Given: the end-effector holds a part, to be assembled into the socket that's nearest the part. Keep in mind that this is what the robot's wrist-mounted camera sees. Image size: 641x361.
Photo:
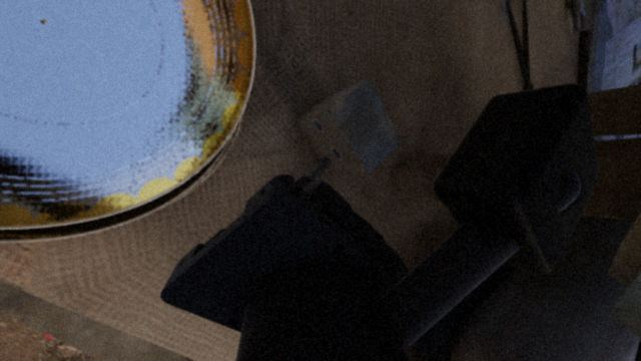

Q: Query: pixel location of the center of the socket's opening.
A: (336, 153)
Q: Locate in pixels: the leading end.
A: (328, 160)
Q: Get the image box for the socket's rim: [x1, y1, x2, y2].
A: [331, 148, 341, 158]
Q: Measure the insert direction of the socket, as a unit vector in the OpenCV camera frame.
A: [0.72, -0.65, 0.24]
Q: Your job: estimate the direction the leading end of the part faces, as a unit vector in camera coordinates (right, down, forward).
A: [0.64, -0.67, 0.39]
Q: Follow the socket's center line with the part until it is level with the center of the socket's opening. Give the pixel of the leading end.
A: (335, 153)
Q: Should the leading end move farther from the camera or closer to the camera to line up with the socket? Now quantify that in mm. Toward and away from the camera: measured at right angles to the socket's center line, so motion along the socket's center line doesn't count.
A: Hard to tell from this view: probably between 5 mm closer and 6 mm farther. I'd look again from closer, or from another side.
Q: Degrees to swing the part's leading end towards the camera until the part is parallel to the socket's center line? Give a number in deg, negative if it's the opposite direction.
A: 9
